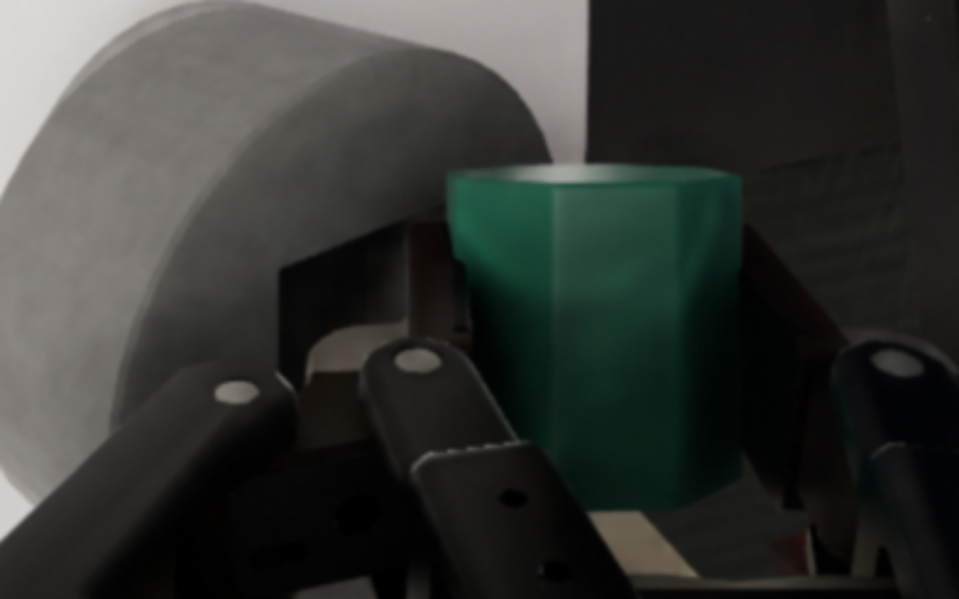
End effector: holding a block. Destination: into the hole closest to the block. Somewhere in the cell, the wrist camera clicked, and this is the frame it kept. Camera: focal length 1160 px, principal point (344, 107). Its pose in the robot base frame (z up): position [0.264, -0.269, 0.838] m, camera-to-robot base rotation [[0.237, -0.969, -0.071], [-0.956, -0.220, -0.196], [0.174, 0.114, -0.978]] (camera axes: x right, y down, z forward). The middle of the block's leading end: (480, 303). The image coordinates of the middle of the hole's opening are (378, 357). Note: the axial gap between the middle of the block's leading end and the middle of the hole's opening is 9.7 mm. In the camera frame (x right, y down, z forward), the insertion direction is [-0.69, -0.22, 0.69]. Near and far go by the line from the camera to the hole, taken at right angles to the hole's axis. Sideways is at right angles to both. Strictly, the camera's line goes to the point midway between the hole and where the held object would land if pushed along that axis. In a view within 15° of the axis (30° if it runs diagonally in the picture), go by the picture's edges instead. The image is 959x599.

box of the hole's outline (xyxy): [276, 193, 470, 534]
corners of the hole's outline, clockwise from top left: (276, 267), (470, 193), (459, 428), (278, 534)
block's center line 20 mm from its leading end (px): (596, 320)
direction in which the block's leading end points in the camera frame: [-0.69, 0.01, 0.72]
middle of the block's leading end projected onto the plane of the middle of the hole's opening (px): (431, 281)
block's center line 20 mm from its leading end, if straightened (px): (595, 352)
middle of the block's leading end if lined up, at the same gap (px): (426, 382)
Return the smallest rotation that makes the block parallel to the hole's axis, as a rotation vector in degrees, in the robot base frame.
[3, -10, -7]
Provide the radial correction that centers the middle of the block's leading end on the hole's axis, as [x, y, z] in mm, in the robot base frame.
[-11.7, 6.5, 4.6]
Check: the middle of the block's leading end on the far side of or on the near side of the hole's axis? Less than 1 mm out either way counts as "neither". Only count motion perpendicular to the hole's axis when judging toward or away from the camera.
far side
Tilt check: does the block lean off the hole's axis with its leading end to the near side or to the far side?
far side
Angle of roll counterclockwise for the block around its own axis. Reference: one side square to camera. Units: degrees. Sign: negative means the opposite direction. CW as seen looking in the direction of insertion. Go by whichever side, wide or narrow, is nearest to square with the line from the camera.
12
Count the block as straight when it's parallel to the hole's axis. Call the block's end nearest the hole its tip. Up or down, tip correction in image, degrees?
Up 11°
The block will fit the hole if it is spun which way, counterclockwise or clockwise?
counterclockwise
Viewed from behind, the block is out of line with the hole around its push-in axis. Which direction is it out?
Clockwise
